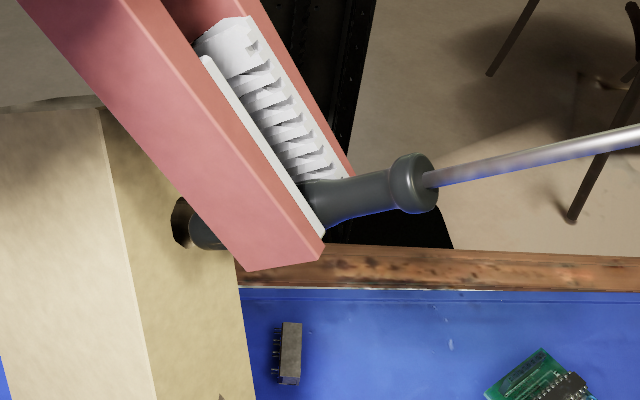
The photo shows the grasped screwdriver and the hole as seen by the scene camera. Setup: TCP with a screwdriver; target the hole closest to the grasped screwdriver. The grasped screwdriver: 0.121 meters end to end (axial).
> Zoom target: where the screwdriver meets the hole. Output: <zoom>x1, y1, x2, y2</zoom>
<zoom>150, 160, 270, 280</zoom>
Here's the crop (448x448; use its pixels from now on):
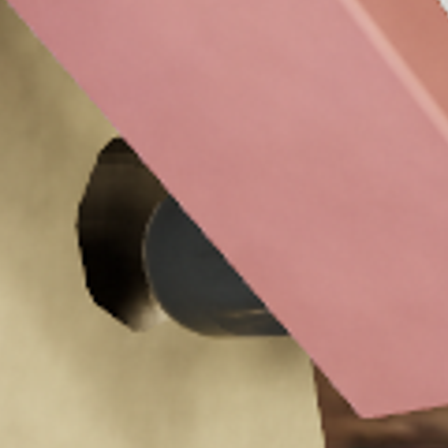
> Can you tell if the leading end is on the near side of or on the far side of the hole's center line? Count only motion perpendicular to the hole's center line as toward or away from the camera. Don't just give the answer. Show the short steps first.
Leading end at (188, 263), hole at (147, 227)
Gap along the axis ≈ 2.1 mm
Pushed straight in, it lands at (161, 261)
Its miss has a component of 16.3 px to the far side
Scale that way ≈ 10.62 px/mm
Offset = 16.3 / 10.62 = 1.5 mm
Answer: Far side
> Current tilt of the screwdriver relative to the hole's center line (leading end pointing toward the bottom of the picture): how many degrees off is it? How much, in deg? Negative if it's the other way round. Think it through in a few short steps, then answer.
Leading end at (188, 263)
10 mm back along its center line: (302, 238)
If it were straight, that would be at (318, 271)
The difference has a component of 31.7 px toward the top of the picture
At about 16.77 px/mm, that's 31.7 / 16.77 = 1.9 mm
Its tail end leans asin(1.9 / 10) = 11° that way, so its leading end points toward the bottom of the picture
Answer: 11
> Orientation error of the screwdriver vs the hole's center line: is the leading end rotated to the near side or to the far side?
Far side
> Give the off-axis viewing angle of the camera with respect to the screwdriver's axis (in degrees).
43
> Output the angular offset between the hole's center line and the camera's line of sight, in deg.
49
